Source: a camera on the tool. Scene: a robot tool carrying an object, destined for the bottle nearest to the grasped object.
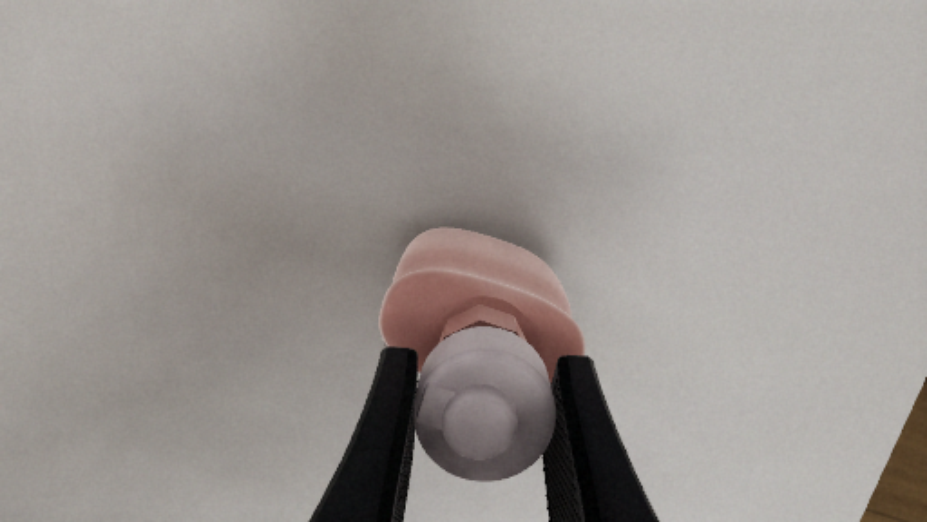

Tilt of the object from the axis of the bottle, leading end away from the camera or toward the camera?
toward
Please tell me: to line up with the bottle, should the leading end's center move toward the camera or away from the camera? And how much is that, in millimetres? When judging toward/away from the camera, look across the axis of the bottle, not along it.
3.1 mm toward
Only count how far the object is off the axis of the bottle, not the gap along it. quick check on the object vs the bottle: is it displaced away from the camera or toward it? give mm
away from the camera, 3.1 mm
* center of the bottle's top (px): [483, 370]
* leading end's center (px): [483, 386]
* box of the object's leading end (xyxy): [419, 324, 548, 446]
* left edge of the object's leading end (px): [419, 387]
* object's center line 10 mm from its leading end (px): [484, 408]
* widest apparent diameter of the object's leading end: 130 px
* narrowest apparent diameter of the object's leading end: 121 px
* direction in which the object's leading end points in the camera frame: [0.02, -0.22, 0.98]
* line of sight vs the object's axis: 23°
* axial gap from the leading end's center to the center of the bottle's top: 1.0 mm
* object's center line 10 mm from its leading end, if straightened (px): [484, 405]
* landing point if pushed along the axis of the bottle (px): [483, 384]
